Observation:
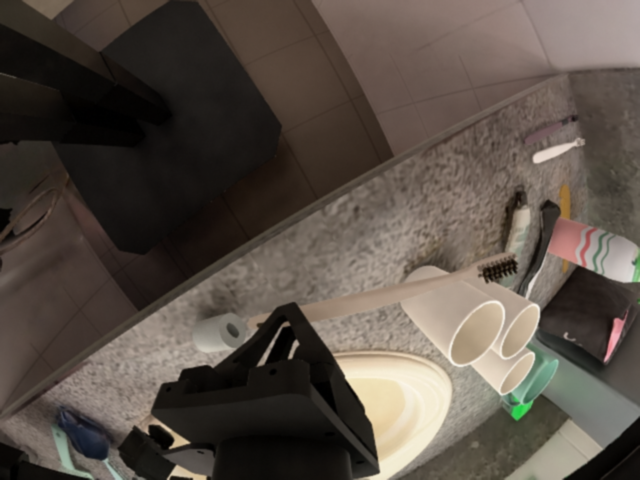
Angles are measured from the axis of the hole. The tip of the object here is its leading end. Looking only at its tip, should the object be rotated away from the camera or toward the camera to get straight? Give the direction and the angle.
Away from the camera, 10°
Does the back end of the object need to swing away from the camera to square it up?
No
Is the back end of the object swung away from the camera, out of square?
Yes
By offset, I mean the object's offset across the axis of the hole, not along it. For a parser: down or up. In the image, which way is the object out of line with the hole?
up
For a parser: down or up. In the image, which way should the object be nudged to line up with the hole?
down
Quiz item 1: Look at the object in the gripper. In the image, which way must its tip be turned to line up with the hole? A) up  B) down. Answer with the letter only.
B
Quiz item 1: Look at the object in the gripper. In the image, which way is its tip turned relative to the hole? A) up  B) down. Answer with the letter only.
A
